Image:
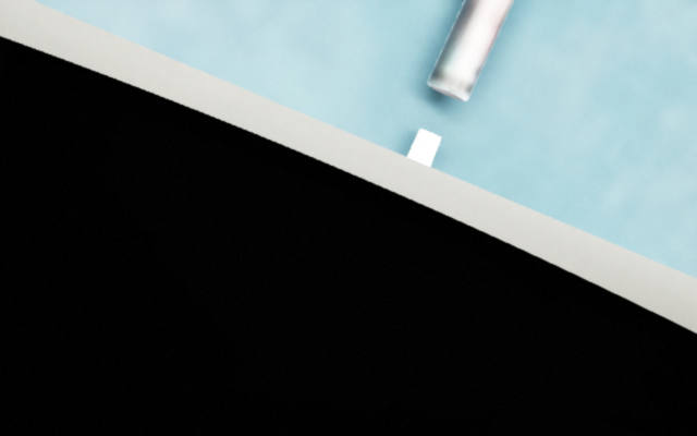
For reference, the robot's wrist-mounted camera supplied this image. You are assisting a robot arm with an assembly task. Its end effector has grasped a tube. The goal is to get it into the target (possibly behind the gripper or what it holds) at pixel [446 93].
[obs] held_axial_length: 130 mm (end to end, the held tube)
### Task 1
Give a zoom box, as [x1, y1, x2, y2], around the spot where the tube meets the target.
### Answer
[390, 70, 500, 180]
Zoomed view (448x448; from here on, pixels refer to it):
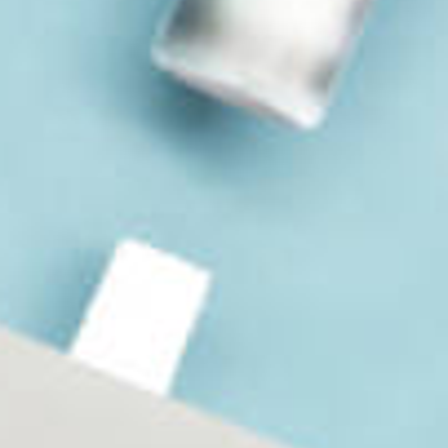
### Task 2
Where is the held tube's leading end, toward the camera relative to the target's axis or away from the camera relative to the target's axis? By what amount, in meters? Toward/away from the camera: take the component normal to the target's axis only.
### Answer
Hard to tell from this view: somewhere between 0.008 m toward and 0.006 m away. A closer look or another angle would help.
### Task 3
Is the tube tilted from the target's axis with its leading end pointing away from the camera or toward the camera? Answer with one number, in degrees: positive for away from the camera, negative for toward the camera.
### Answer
2.0
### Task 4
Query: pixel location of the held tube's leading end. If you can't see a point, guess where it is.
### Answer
(166, 257)
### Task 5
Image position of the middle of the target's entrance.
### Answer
(230, 95)
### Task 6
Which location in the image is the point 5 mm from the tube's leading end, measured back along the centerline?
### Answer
(134, 332)
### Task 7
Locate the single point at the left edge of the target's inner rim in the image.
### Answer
(160, 64)
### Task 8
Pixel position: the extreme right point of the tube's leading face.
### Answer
(211, 276)
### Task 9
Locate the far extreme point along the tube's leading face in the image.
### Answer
(164, 260)
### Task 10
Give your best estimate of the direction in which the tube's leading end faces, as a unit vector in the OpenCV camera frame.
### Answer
[0.38, -0.92, -0.09]
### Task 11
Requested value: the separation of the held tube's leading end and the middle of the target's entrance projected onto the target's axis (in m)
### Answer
0.010 m
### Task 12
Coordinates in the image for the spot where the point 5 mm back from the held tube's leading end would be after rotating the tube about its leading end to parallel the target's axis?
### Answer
(132, 331)
